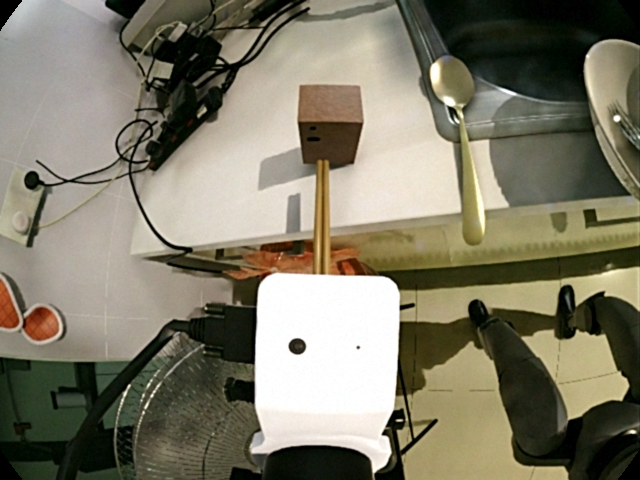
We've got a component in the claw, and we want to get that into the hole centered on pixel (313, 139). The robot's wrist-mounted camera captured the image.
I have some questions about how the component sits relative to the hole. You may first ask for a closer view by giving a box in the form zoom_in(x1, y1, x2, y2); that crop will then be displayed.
zoom_in(280, 110, 380, 210)
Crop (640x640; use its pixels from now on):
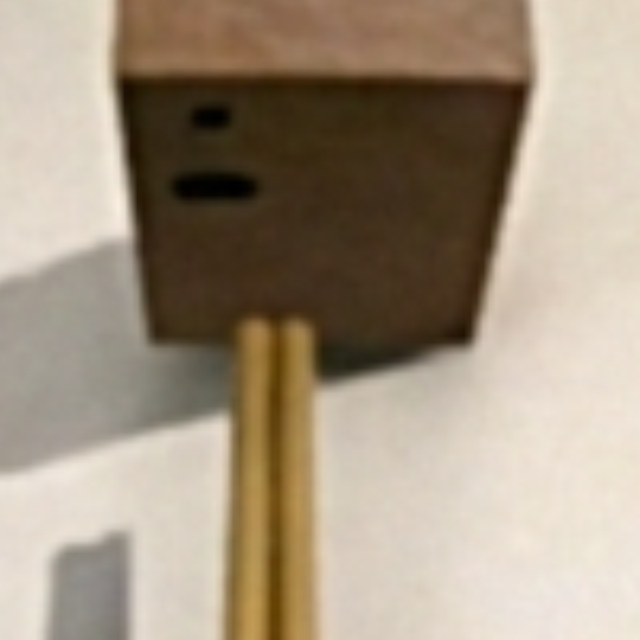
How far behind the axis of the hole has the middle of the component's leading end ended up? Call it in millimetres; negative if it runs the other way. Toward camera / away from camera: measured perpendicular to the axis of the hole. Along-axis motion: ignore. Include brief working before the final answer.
Leading end at (273, 328), hole at (214, 188)
Gap along the axis ≈ 16.8 mm
Pushed straight in, it lands at (273, 226)
Its miss has a component of 37.9 px away from the viewer
Scale that way ≈ 3.92 px/mm
Offset = 37.9 / 3.92 = 9.7 mm
Final answer: 9.7
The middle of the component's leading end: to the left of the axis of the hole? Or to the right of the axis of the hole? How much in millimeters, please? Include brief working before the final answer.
Leading end at (273, 328), hole at (214, 188)
Gap along the axis ≈ 16.8 mm
Pushed straight in, it lands at (273, 226)
Its miss has a component of 59.3 px to the right
Scale that way ≈ 7.27 px/mm
Offset = 59.3 / 7.27 = 8.2 mm
Final answer: 8.2 mm right
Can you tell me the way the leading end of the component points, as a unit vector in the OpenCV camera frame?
[0.01, -0.98, 0.19]
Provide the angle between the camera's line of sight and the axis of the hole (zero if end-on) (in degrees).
56
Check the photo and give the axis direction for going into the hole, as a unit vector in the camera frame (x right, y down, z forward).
[0.00, -0.98, 0.21]
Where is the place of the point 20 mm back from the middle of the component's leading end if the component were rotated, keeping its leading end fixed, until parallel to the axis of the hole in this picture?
(273, 460)
